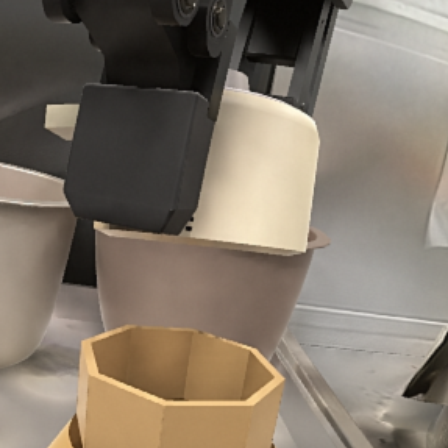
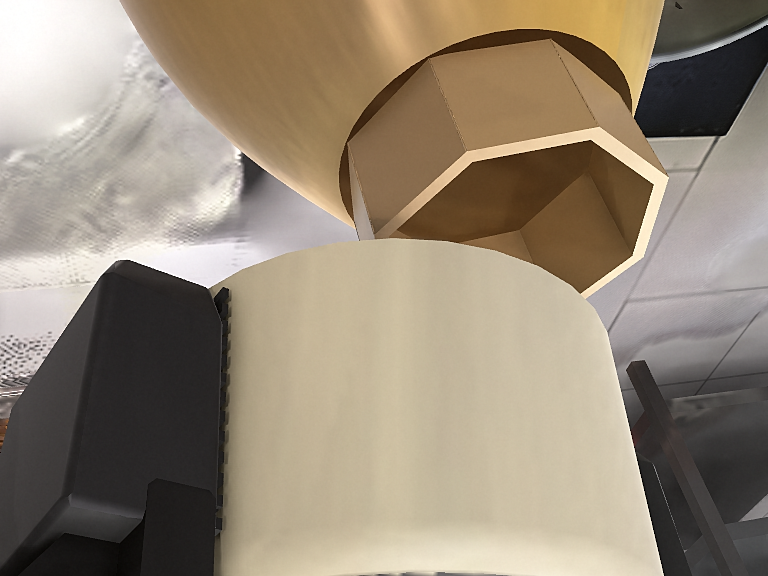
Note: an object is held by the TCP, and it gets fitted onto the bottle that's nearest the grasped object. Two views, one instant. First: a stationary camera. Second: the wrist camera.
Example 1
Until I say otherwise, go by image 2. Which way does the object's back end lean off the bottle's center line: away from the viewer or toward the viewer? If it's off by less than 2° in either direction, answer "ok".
Toward
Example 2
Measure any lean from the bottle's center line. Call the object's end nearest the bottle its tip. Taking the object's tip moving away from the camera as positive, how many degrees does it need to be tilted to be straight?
-3°
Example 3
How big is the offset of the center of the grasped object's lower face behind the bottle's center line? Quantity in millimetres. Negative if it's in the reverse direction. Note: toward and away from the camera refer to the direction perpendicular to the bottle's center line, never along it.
-8.8
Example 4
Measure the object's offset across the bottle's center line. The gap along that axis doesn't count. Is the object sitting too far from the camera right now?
No
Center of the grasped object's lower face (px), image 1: (198, 246)
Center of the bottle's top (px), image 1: (181, 360)
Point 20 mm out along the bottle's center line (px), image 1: (202, 228)
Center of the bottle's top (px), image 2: (518, 247)
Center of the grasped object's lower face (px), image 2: (384, 371)
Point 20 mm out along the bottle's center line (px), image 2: (590, 418)
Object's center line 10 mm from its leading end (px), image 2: (389, 481)
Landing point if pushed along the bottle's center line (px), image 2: (350, 245)
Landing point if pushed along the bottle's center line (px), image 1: (186, 324)
